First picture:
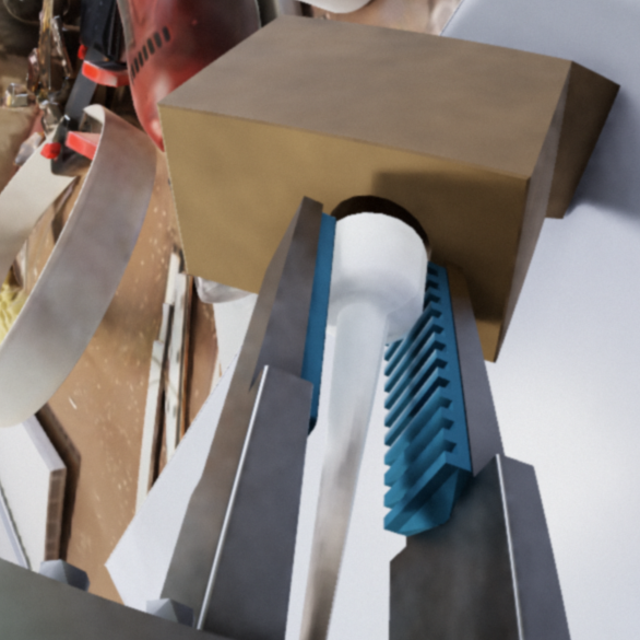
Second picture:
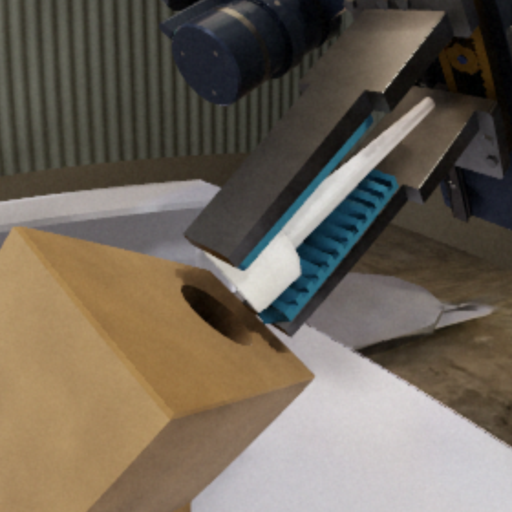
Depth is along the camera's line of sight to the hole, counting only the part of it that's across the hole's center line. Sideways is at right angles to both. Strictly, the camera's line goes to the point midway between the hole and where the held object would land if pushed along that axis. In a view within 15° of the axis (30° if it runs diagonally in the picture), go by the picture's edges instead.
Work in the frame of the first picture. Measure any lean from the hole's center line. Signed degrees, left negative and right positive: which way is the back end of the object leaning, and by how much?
+16°
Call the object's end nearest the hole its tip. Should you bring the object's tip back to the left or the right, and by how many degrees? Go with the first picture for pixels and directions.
The right, 16°
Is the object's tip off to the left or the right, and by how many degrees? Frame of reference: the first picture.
The left, 16°
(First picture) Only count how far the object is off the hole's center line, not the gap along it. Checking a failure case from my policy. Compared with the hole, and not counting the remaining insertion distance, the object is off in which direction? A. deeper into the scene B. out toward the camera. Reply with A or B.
B
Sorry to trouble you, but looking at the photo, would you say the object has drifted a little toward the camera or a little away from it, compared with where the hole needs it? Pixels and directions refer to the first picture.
toward
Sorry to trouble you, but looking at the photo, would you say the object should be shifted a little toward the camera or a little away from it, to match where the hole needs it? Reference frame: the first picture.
away
